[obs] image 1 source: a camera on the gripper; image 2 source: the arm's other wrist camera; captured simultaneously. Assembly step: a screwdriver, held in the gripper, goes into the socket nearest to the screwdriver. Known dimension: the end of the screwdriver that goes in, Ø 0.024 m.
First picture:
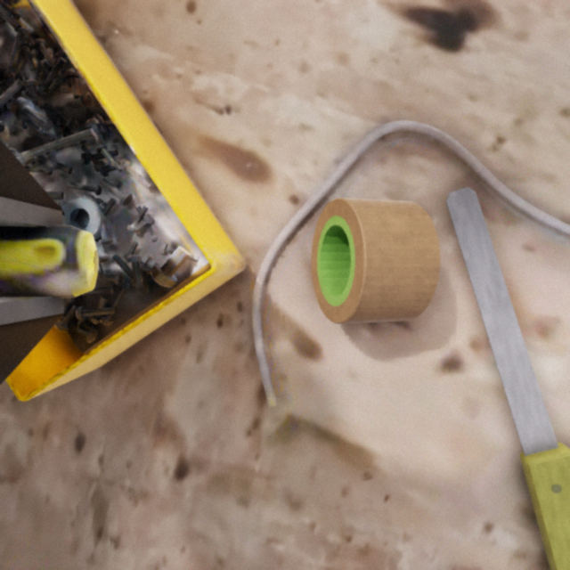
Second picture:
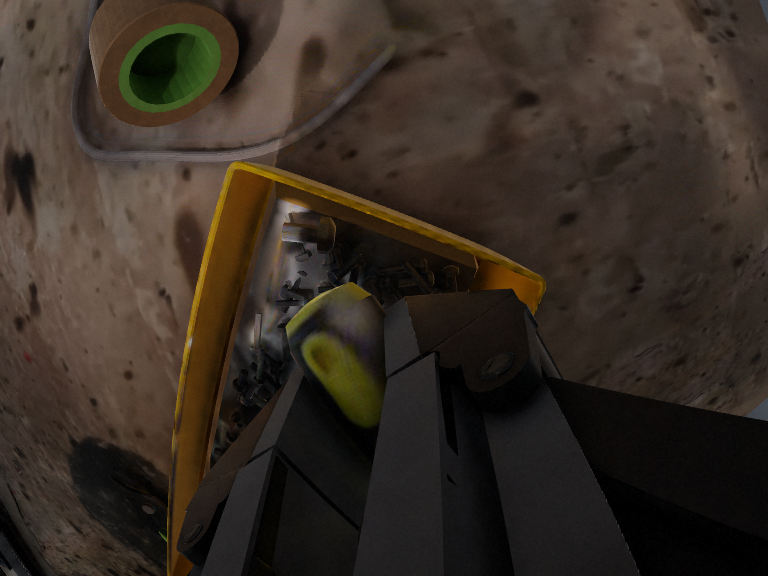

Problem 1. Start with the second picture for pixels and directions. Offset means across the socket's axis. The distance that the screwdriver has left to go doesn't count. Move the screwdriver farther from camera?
No

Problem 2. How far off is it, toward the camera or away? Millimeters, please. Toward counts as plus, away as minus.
-13.3 mm

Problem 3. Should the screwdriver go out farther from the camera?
No

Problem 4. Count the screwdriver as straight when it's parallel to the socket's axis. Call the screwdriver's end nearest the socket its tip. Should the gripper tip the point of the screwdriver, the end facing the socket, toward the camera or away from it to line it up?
Away from it

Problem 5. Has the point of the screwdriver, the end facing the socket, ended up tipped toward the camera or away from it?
Toward the camera

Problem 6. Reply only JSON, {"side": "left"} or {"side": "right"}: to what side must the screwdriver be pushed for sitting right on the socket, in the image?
{"side": "left"}

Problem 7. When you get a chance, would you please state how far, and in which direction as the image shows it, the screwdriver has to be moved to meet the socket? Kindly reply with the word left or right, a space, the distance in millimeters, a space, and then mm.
left 4.0 mm

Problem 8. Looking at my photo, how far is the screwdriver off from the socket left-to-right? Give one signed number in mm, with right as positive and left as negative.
+4.0 mm

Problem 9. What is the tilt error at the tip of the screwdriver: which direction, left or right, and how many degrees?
Left, 2°

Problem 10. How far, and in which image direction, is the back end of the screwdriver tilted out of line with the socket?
2° to the right

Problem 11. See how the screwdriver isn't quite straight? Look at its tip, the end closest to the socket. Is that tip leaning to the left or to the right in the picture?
Left
